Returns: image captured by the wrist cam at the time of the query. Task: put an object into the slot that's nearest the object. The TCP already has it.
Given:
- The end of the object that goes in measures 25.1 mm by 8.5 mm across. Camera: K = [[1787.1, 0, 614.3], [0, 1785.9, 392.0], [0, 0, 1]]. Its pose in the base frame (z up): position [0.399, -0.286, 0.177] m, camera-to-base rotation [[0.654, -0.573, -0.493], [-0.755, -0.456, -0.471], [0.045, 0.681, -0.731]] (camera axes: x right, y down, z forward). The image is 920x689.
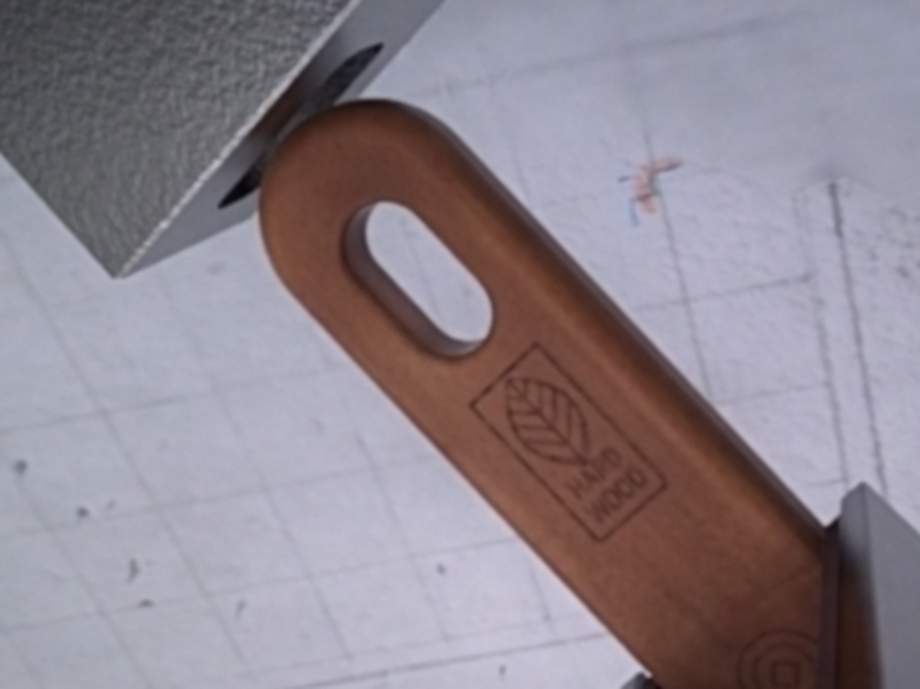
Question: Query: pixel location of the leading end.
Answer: (293, 131)

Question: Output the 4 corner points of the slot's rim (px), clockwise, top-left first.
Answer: (348, 54), (392, 38), (254, 194), (207, 215)

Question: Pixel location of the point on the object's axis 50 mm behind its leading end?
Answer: (615, 473)

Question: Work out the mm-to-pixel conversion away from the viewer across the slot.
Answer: 2.0

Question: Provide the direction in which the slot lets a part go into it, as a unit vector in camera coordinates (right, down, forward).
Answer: [-0.67, -0.75, -0.02]

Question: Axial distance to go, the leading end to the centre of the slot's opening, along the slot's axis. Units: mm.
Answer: 0 mm

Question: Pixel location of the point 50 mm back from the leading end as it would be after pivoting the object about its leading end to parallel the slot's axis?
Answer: (607, 481)

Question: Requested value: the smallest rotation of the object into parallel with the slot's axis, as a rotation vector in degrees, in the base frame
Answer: [-2, 0, 0]

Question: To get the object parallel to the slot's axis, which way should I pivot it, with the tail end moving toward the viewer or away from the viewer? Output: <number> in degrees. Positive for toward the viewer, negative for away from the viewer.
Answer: +1

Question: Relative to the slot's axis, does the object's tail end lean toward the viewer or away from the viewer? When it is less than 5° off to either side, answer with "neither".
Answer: neither

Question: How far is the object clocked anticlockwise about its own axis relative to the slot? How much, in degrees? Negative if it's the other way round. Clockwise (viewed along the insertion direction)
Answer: -10

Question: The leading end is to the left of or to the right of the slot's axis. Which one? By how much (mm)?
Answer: left, 1 mm

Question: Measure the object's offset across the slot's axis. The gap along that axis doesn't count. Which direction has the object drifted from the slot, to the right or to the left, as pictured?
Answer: It has drifted to the left.

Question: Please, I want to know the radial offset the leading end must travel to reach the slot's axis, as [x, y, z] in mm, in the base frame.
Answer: [-0.3, -0.9, -1.4]

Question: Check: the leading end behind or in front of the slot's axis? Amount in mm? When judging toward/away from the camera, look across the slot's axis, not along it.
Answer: in front, 2 mm

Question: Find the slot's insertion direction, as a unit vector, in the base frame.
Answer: [0.00, 0.85, -0.53]

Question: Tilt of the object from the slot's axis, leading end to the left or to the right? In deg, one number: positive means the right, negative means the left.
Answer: -1

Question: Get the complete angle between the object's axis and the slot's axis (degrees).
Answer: 2°
